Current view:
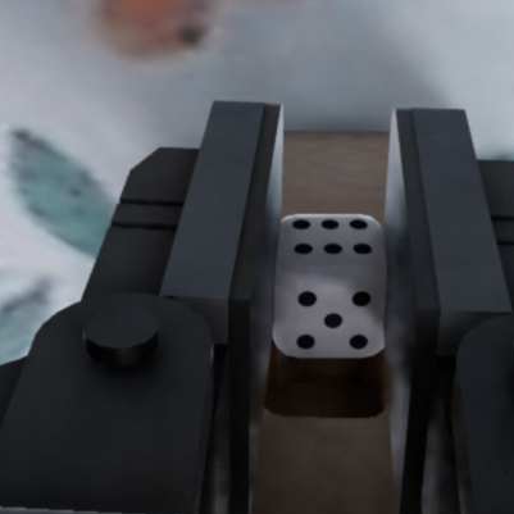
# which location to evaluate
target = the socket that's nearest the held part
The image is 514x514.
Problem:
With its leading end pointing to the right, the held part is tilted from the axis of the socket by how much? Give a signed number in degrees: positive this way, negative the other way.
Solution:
-1
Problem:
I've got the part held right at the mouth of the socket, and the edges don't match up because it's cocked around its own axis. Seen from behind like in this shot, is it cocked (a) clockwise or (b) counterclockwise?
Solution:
b
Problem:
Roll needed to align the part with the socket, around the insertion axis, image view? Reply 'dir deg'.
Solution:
cw 4
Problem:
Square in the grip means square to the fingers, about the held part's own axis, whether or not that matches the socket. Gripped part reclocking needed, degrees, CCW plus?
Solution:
-5°
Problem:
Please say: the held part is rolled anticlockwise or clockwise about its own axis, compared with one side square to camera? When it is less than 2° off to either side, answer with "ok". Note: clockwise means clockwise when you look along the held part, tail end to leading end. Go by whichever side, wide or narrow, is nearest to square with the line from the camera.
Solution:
anticlockwise
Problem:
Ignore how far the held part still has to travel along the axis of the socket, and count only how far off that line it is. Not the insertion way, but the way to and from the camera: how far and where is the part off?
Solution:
4.9 mm too close to the camera
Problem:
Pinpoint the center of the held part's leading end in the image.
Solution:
(327, 331)
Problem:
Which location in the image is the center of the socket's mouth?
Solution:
(323, 375)
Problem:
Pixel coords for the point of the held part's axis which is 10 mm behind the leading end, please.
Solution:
(330, 254)
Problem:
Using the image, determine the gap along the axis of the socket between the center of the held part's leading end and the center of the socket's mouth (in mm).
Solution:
10.0 mm
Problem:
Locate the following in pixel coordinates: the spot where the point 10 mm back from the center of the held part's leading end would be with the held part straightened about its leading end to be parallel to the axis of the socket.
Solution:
(328, 254)
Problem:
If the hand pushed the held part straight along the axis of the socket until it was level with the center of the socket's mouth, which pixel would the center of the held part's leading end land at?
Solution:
(325, 403)
